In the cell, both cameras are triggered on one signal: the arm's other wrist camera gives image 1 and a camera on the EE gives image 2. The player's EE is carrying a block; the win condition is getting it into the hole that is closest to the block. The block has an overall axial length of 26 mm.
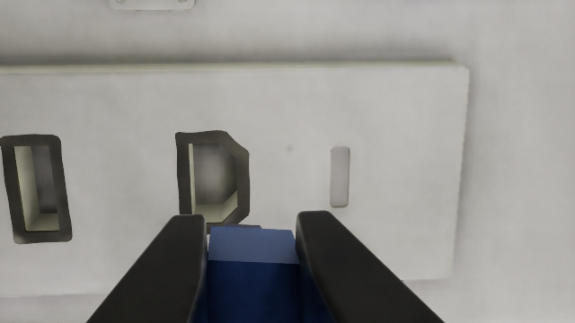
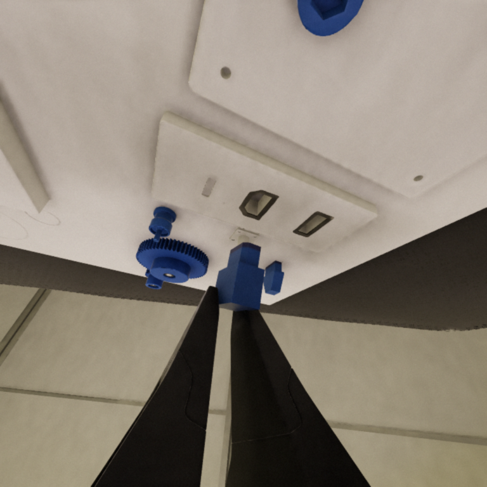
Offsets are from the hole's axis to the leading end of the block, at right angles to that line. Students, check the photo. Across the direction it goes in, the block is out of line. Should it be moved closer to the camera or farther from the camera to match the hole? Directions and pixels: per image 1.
Closer
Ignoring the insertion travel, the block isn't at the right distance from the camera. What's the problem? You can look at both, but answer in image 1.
It's too far from the camera.
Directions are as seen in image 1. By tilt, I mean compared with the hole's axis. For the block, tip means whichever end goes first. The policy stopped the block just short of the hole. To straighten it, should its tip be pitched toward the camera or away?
Its tip should be pitched toward the camera.
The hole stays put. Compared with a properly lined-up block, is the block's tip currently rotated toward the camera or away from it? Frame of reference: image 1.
The tip is rotated 9° away from the camera.
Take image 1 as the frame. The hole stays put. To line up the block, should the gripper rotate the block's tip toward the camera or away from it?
Rotate the tip 9° toward the camera.
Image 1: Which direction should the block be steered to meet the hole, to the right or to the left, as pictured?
It should be steered to the left.
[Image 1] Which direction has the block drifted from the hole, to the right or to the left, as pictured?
It has drifted to the right.
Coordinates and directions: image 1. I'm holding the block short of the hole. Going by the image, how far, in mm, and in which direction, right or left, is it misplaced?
6.5 mm, right
